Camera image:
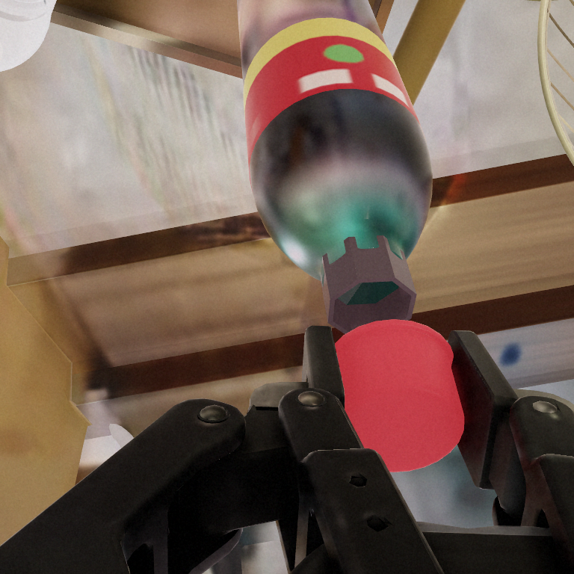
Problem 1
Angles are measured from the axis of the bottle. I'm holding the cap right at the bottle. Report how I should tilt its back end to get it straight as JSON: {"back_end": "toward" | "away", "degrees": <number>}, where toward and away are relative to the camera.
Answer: {"back_end": "away", "degrees": 9}
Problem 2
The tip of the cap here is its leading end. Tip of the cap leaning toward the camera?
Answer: No
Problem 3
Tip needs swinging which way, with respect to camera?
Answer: Toward the camera.
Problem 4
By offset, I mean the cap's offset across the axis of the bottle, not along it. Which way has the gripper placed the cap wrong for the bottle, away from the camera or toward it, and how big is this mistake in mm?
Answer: Toward the camera, 4 mm.
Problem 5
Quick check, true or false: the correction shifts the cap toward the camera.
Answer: False
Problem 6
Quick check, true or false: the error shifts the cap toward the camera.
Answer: True
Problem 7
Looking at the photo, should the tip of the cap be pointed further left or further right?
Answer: It should be pointed further left.
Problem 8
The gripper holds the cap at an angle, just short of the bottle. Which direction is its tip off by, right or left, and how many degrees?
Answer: Right, 3 degrees
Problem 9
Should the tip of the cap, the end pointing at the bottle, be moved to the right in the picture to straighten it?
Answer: No
